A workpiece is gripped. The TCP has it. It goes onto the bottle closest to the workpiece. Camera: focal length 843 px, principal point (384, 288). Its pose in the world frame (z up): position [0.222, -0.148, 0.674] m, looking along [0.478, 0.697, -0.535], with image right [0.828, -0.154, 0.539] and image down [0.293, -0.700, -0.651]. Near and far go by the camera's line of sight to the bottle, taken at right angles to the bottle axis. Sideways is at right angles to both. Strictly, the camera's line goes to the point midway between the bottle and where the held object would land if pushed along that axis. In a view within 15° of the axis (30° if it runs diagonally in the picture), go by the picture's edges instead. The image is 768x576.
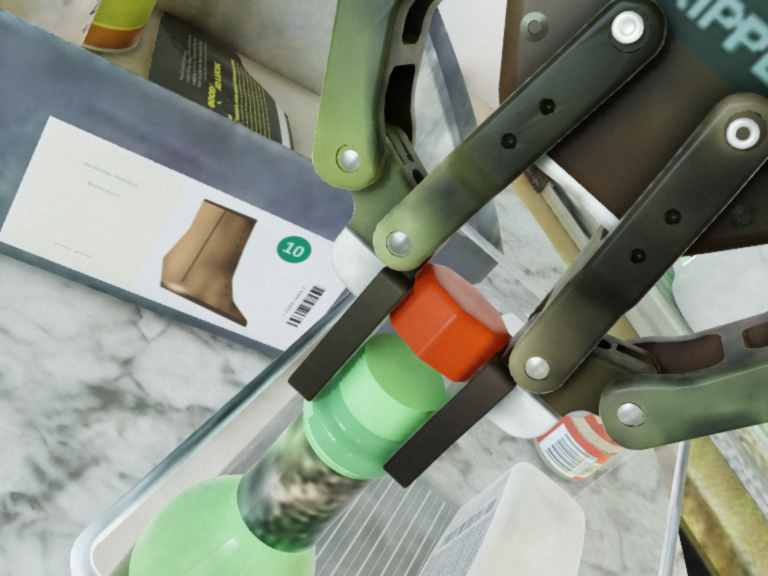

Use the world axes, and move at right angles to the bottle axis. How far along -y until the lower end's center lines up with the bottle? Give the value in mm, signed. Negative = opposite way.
0

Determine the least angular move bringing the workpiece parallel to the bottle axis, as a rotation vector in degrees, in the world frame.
[11, -9, 0]

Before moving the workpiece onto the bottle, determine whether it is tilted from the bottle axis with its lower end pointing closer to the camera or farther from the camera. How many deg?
15 deg closer

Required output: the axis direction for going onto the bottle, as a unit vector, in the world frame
[0.00, 0.00, -1.00]

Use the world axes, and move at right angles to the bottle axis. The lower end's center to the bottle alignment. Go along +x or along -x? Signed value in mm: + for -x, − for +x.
0
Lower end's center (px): (429, 342)
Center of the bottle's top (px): (406, 370)
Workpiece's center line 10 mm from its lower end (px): (459, 310)
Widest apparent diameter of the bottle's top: 98 px
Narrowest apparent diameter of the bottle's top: 57 px
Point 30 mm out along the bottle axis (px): (487, 282)
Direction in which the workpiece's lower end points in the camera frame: [-0.63, 0.72, 0.30]

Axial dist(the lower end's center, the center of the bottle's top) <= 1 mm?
No
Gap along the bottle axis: 10 mm
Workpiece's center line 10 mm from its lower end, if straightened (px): (456, 313)
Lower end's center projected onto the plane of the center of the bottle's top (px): (405, 369)
